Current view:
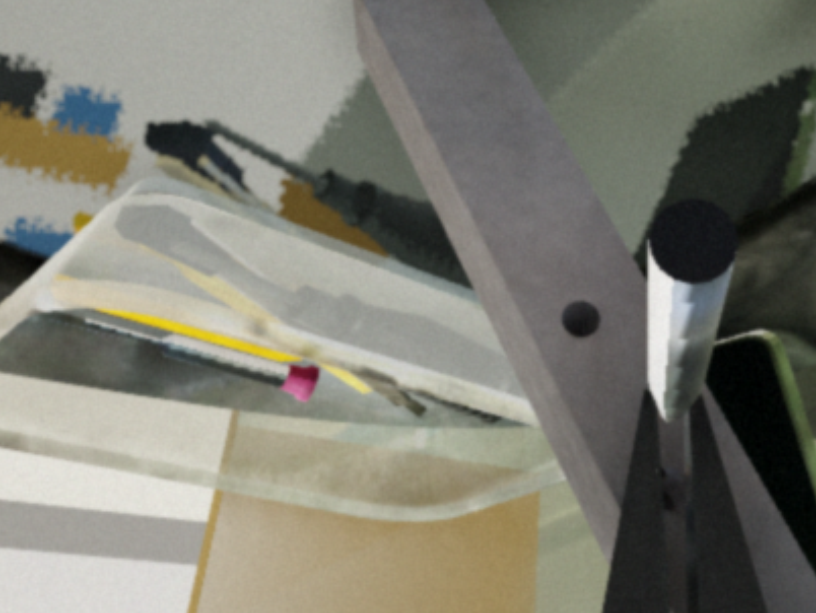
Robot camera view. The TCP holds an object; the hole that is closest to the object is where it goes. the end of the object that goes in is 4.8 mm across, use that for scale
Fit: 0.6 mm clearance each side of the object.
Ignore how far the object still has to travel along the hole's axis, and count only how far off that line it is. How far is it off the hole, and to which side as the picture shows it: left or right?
5 mm to the left
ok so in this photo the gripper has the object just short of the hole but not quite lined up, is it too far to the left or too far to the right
too far to the left
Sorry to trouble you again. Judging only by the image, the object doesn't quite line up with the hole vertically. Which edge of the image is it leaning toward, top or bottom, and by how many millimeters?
Top, 2 mm
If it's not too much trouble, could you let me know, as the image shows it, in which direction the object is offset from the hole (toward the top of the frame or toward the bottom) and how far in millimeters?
Toward the top of the frame, 2 mm
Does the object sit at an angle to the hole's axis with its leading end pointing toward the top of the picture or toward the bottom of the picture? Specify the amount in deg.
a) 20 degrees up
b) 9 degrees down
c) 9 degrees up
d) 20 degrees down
c
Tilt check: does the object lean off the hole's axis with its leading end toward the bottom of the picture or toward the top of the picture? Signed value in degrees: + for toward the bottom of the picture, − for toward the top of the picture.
-9
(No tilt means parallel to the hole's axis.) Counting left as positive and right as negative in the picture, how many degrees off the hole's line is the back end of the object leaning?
10°
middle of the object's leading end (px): (672, 410)
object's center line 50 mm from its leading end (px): (686, 295)
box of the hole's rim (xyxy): [650, 467, 692, 510]
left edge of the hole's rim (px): (650, 487)
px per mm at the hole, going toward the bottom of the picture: 7.2
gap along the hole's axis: 25 mm
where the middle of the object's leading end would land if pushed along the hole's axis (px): (636, 468)
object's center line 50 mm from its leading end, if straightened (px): (796, 209)
